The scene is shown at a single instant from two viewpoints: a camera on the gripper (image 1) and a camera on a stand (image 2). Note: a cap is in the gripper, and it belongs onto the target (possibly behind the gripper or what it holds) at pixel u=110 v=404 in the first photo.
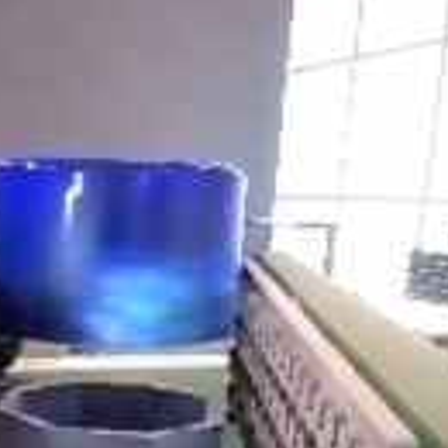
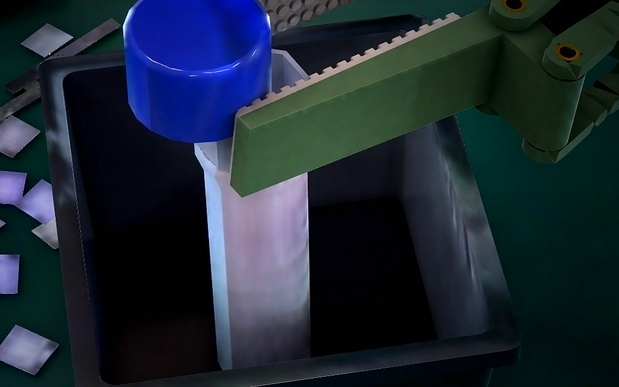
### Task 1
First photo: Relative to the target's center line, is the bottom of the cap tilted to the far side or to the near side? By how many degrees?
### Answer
1° to the far side

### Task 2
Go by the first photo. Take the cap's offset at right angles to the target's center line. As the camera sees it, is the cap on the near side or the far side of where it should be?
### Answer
the far side
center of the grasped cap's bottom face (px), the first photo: x=109, y=324
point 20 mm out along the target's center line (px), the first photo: x=119, y=240
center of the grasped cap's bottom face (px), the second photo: x=199, y=90
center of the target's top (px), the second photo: x=251, y=85
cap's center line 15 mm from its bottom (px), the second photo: x=197, y=45
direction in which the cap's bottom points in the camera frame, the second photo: [-0.01, 0.67, 0.74]
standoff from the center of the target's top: 7.8 mm
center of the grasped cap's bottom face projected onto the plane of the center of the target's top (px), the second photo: x=201, y=113
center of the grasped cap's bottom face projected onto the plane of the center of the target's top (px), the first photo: x=106, y=379

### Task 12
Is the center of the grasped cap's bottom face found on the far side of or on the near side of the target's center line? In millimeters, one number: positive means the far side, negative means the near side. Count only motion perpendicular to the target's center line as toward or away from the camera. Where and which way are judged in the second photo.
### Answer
-8.6

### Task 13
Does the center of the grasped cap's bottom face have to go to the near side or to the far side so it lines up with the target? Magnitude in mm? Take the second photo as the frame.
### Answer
8.6 mm to the far side
